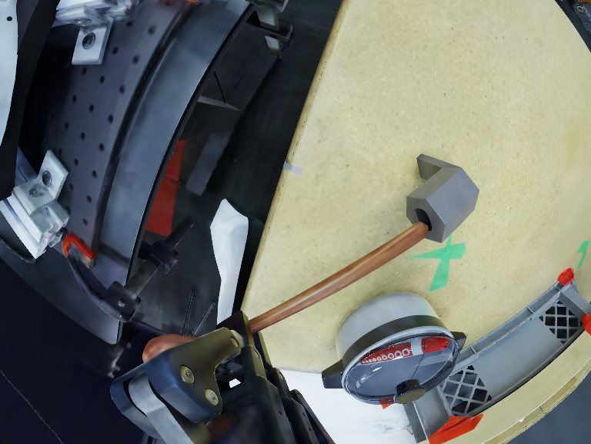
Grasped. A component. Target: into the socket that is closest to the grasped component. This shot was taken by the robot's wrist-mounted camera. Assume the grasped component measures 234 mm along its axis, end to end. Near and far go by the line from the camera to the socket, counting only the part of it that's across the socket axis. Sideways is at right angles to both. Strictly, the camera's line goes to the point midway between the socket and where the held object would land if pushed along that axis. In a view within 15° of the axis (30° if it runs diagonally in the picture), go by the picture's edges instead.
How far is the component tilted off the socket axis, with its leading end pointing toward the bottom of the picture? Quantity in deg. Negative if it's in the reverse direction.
6
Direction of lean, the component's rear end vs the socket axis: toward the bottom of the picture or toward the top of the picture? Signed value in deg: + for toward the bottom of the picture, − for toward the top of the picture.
-6
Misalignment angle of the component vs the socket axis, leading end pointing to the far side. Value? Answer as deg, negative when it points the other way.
-8
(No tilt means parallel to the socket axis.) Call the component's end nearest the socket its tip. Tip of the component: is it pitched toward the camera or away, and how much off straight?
Toward, 8°
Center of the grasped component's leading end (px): (427, 226)
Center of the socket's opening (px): (424, 220)
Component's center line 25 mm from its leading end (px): (396, 246)
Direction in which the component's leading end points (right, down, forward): [0.86, -0.50, -0.03]
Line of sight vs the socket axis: 58°
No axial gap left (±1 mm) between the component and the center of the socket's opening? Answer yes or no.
Yes
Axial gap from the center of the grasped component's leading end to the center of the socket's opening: 0.6 mm
